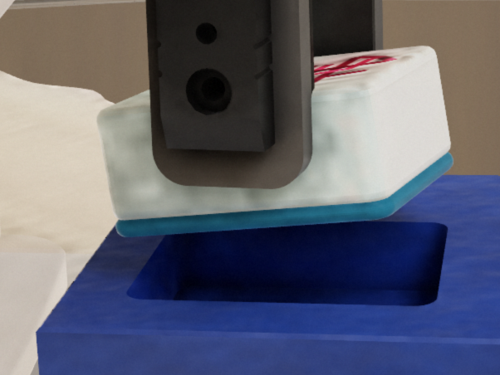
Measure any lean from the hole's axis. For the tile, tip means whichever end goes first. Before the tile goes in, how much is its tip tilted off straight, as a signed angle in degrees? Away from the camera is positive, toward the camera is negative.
-8°

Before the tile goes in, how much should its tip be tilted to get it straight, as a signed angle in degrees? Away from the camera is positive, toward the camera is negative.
+8°

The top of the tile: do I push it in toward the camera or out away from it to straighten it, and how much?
In toward the camera, 8 degrees

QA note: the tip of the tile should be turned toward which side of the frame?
Left
